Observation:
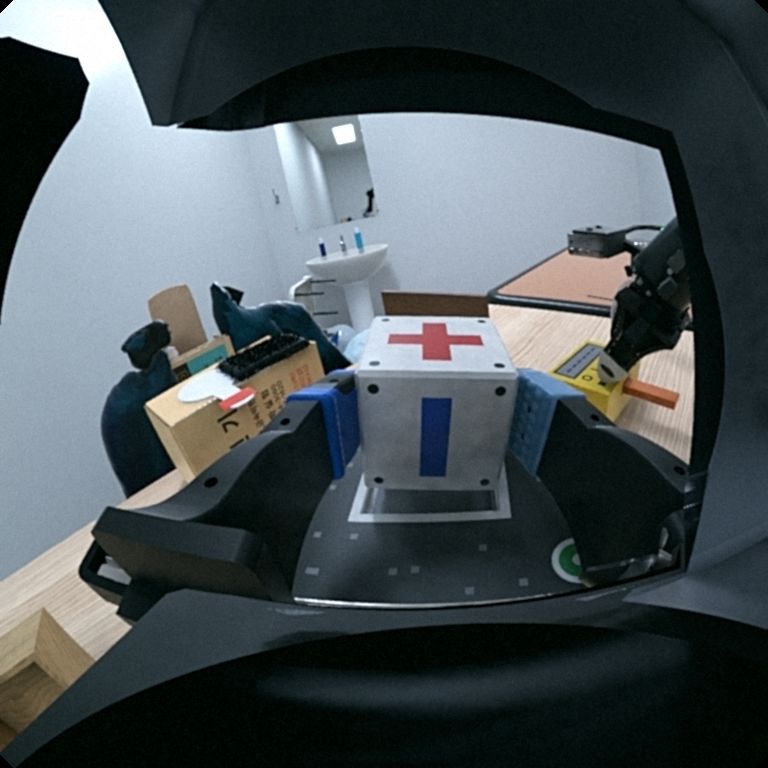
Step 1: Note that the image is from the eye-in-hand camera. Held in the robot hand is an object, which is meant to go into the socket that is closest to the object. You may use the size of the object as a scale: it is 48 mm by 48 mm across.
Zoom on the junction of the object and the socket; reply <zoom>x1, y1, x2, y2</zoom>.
<zoom>300, 280, 630, 610</zoom>
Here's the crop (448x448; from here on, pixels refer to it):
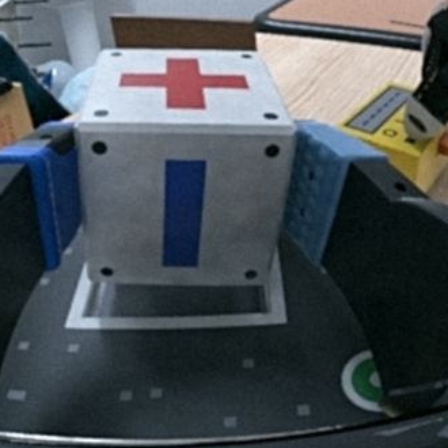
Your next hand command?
Swing the object's tail end 9° left and 2° farther from the camera, pivoting on its lower end. Twist it 4° clockwise, as seen from its tail end. Shift the object 4 mm closer to the camera. Then guide it straight in.
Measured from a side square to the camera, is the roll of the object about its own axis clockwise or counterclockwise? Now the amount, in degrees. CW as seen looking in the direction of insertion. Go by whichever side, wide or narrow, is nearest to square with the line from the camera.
Counterclockwise, 2°
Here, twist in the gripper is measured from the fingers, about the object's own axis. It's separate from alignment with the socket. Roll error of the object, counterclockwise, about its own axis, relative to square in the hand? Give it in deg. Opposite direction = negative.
-3
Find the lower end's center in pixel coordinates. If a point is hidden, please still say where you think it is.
[177, 229]
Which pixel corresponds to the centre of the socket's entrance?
[179, 253]
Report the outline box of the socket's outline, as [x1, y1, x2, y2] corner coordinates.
[82, 199, 269, 317]
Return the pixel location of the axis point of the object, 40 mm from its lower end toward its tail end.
[183, 109]
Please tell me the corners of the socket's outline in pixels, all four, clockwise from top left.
[112, 208], [257, 199], [269, 312], [82, 317]
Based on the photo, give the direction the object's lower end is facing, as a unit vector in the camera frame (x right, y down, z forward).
[0.03, 0.86, 0.50]
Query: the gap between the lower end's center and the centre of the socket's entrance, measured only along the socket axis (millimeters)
6 mm
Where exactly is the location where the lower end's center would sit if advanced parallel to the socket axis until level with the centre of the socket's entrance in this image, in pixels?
[179, 245]
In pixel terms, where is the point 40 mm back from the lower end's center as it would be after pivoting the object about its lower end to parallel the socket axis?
[159, 108]
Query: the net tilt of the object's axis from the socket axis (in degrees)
9°
